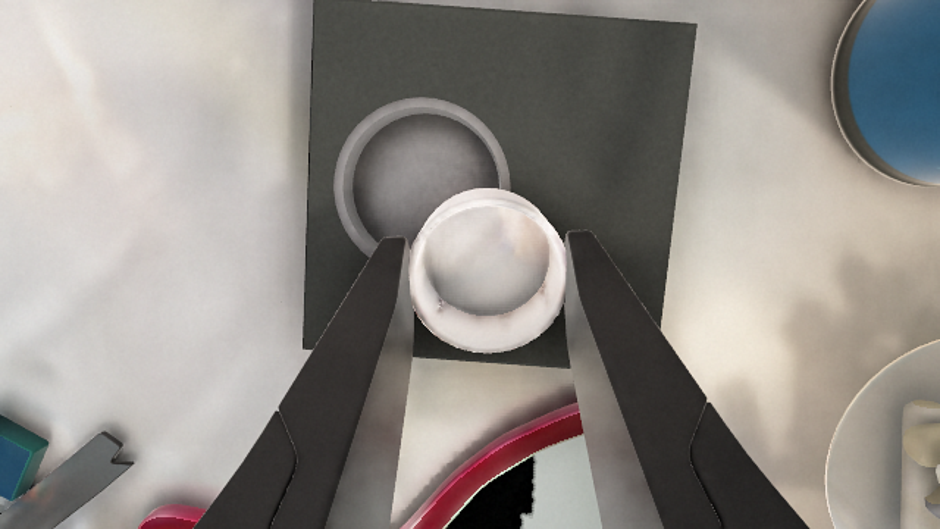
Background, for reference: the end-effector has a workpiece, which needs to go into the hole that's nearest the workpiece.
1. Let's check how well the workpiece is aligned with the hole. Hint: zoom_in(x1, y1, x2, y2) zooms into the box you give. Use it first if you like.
zoom_in(280, 0, 720, 440)
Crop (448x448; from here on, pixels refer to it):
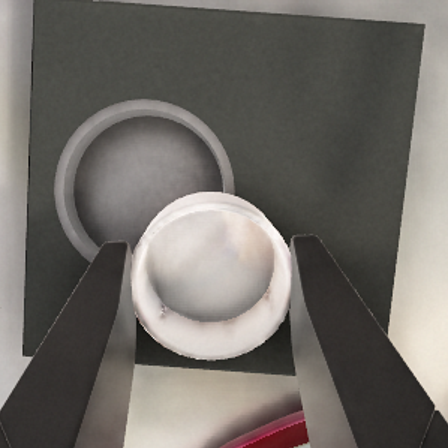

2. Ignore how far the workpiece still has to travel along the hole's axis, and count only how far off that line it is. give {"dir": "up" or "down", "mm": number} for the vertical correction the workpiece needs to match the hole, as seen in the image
{"dir": "up", "mm": 13.2}

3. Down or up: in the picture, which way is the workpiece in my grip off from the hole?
down

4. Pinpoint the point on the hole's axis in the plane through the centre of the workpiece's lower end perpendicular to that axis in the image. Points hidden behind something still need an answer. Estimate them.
(140, 191)

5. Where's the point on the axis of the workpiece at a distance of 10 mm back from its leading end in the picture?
(211, 276)

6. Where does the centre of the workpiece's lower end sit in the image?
(210, 260)

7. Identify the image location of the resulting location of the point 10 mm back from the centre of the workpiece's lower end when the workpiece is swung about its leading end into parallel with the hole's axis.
(211, 267)

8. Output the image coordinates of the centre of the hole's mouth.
(144, 192)

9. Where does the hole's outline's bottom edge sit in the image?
(145, 272)

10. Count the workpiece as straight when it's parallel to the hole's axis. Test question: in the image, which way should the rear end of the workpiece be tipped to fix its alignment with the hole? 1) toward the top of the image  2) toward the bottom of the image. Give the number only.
1

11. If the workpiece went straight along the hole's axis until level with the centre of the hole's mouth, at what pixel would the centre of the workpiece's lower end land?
(209, 256)
